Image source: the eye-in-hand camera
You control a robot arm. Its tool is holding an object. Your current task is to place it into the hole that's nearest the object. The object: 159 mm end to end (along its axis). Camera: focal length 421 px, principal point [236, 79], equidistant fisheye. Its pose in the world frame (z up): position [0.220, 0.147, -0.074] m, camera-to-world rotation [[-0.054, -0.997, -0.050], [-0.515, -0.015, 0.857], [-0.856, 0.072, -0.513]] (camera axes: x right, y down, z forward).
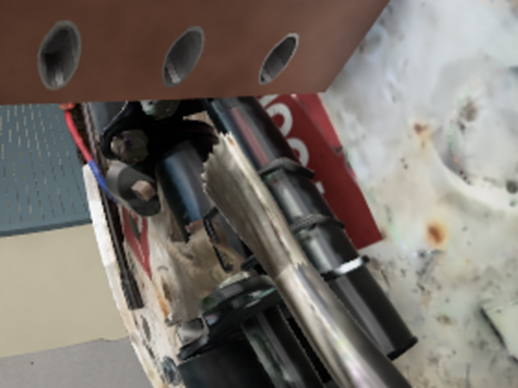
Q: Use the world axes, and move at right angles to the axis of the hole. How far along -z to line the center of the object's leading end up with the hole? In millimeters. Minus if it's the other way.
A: 3
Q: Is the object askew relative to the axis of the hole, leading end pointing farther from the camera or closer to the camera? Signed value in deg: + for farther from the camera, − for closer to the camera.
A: 12
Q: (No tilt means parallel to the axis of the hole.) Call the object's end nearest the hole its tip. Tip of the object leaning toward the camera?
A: No
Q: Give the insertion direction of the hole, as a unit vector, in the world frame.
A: [0.70, 0.72, 0.00]
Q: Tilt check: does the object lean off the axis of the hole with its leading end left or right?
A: Left
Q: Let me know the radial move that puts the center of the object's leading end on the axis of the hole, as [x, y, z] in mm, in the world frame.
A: [1.1, -1.0, -2.8]
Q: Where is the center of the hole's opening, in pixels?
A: [182, 58]
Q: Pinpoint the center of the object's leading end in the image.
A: [215, 160]
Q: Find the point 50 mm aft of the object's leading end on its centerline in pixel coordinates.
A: [355, 364]
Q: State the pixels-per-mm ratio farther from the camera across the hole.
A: 2.6
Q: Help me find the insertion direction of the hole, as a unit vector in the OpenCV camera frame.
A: [-0.41, -0.71, 0.58]
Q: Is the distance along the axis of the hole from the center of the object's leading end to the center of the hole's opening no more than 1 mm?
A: No
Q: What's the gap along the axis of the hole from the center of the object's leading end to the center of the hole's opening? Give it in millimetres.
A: 30 mm
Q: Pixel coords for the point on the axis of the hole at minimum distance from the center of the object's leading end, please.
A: [229, 154]
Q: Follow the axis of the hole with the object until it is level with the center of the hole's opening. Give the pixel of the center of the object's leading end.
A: [170, 63]
